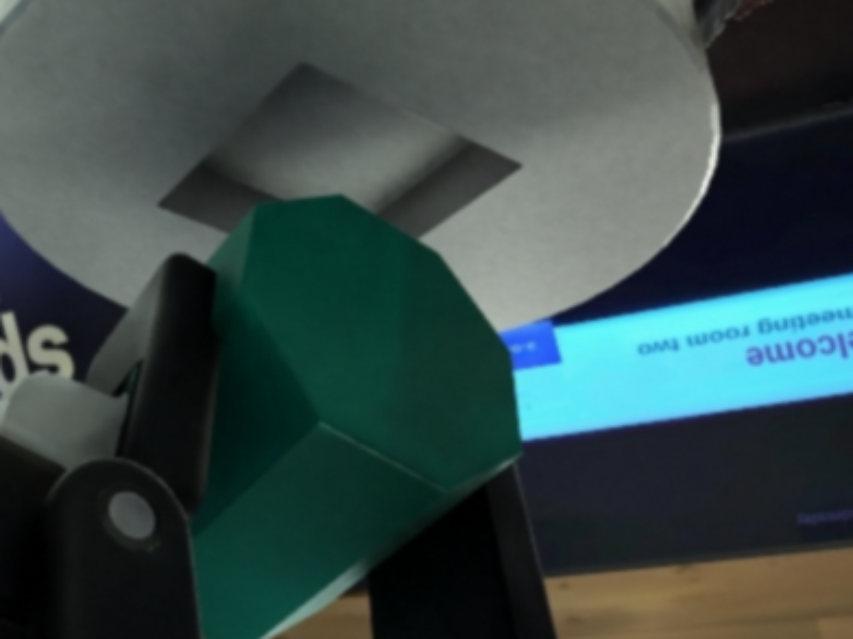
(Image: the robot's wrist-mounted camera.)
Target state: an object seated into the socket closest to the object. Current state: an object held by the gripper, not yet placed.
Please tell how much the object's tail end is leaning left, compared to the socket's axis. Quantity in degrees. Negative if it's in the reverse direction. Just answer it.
+3

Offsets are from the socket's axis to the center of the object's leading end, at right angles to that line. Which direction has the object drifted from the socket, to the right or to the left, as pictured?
It has drifted to the left.

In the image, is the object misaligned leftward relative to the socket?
Yes

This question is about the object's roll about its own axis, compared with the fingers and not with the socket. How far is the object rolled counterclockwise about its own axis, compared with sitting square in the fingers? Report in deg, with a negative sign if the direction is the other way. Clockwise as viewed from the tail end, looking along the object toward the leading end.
+1

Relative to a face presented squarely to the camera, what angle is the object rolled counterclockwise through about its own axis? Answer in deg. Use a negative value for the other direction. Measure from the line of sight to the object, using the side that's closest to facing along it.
-29

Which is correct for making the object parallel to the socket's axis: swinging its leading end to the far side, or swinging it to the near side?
Near side

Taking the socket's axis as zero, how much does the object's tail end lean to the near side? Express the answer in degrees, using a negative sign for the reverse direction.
+18

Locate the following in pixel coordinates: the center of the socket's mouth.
(332, 186)

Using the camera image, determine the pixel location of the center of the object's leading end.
(303, 313)

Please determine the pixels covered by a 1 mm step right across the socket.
6.6

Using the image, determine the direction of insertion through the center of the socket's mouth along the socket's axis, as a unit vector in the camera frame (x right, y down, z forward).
[0.06, -0.79, 0.62]

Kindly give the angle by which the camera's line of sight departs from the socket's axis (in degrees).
55°

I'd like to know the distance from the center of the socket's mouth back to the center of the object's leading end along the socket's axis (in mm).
22.0 mm

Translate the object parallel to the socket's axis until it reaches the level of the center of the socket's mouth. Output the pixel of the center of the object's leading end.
(308, 184)

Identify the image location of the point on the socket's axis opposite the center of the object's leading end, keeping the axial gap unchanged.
(329, 315)

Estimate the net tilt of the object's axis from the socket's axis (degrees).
19°
